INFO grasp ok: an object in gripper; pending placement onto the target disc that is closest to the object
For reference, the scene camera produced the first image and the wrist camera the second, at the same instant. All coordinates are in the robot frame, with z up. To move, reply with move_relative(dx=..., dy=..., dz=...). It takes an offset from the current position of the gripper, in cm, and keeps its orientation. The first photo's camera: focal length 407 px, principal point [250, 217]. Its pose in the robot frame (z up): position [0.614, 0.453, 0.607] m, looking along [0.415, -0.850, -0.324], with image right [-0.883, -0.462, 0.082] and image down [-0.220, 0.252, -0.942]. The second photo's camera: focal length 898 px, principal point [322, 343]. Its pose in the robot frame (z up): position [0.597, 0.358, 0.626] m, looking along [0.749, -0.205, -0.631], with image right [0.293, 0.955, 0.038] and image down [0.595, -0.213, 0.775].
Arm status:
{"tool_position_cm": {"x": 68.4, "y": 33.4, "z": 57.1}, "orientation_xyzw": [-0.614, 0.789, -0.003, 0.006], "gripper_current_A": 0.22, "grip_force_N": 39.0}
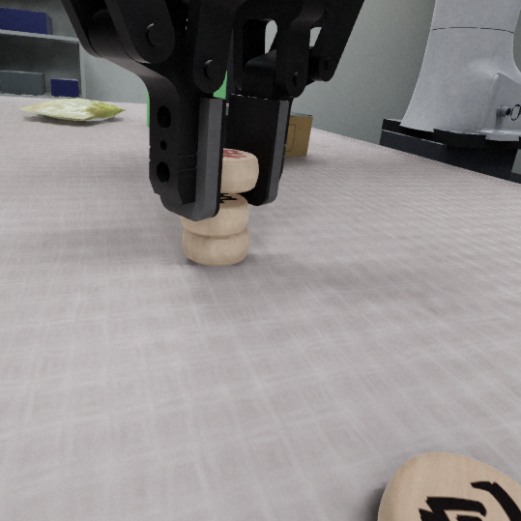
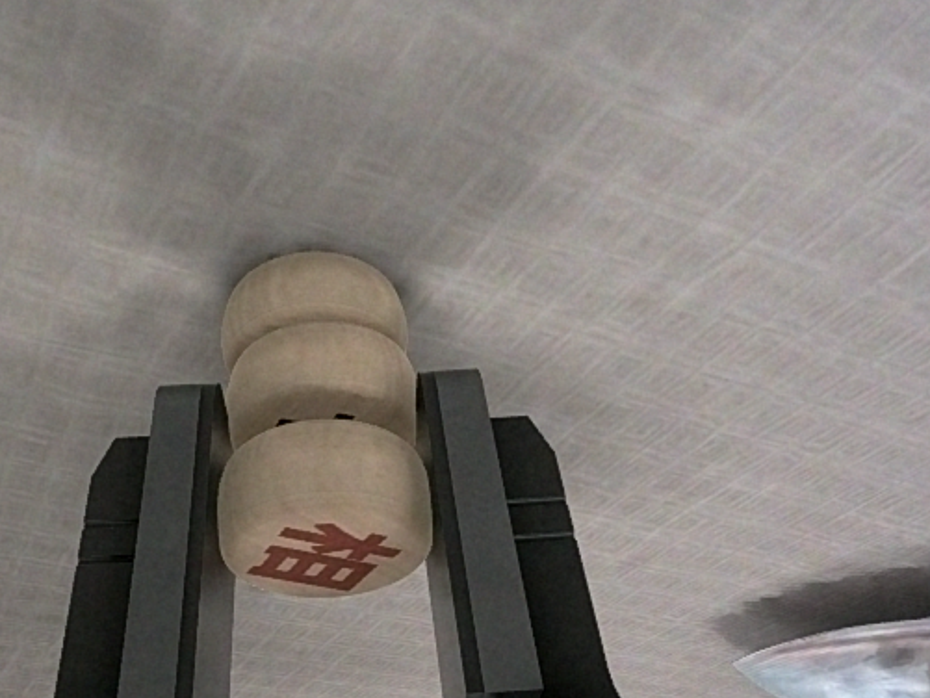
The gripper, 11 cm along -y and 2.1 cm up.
move_relative(dx=0.0, dy=-11.0, dz=2.1)

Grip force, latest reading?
39.0 N
